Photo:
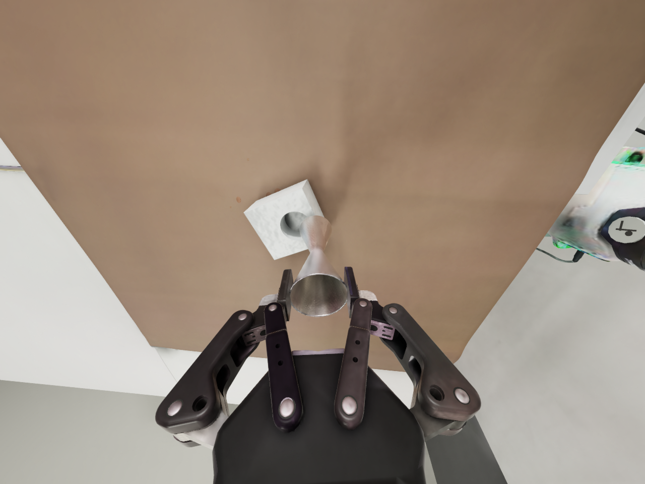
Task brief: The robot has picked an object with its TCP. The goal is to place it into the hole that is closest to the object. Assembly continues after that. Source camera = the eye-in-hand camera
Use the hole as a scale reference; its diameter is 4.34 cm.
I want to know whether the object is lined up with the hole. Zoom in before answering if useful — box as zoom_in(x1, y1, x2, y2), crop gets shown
zoom_in(270, 200, 400, 330)
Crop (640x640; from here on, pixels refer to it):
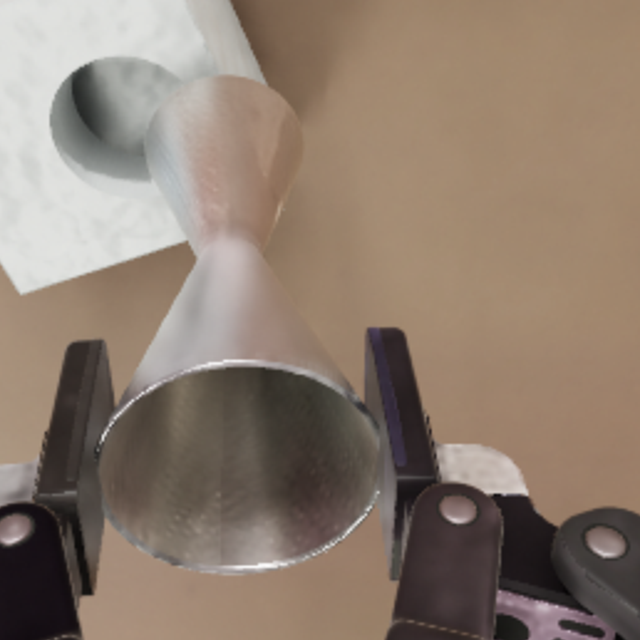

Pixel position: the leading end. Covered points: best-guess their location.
(224, 148)

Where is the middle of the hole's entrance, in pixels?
(127, 130)

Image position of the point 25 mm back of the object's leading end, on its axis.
(227, 195)

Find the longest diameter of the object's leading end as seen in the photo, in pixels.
159

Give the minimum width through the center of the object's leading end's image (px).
141

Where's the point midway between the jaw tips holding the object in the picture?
(238, 369)

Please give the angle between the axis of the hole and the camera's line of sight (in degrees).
28.3

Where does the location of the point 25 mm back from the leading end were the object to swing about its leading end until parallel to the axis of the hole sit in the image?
(214, 195)

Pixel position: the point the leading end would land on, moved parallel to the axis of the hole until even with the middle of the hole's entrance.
(227, 133)

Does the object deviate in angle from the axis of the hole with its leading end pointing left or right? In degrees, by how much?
6.4° left

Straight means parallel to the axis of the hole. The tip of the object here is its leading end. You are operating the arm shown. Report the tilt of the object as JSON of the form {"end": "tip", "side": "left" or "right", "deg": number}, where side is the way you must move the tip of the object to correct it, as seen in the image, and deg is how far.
{"end": "tip", "side": "right", "deg": 6.4}

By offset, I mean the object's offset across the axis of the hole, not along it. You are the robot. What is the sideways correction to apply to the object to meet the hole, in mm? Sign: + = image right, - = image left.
-26.3 mm
